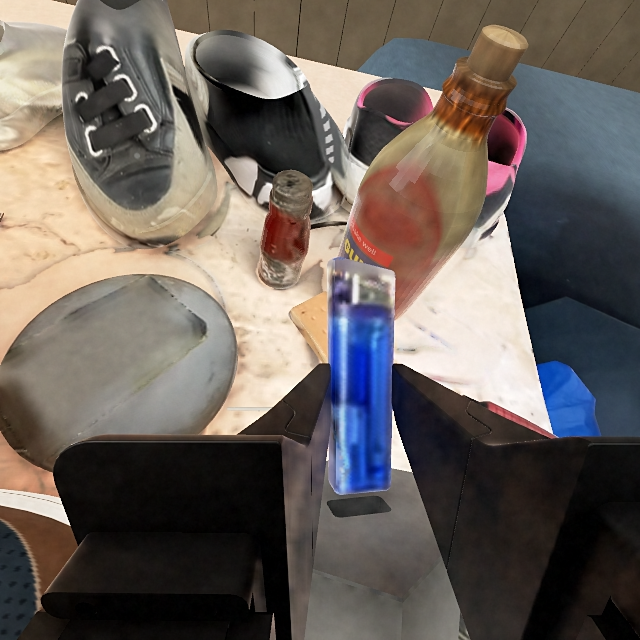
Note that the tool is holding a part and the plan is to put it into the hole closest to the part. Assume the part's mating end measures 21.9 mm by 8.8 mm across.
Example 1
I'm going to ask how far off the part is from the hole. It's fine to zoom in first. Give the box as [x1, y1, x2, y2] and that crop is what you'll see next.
[140, 250, 510, 620]
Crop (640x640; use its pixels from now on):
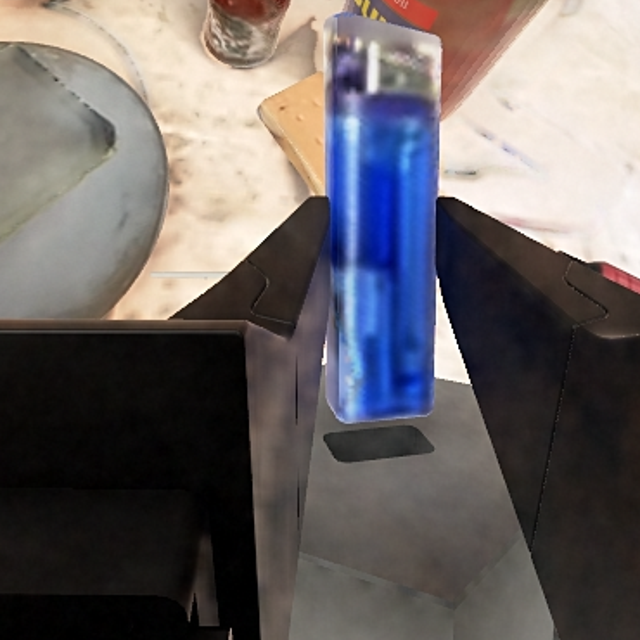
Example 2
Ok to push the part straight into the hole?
No. Turn the part 2 degrees counterclockwise, as seen from its rear end. Then push it straight in.
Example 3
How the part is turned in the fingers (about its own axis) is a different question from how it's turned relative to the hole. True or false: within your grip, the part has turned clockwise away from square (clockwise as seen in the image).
False
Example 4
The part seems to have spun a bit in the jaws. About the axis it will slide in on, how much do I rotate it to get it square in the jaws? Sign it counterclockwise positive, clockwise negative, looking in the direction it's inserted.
-9°
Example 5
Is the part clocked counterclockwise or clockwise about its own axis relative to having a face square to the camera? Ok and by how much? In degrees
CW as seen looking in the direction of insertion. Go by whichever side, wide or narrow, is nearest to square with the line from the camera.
16 degrees counterclockwise
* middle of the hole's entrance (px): [378, 442]
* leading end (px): [379, 411]
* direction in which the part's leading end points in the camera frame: [0.00, 1.00, 0.07]
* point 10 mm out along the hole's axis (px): [379, 397]
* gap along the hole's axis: 7 mm
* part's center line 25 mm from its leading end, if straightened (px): [383, 295]
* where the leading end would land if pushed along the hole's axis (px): [377, 444]
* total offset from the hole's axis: 0 mm
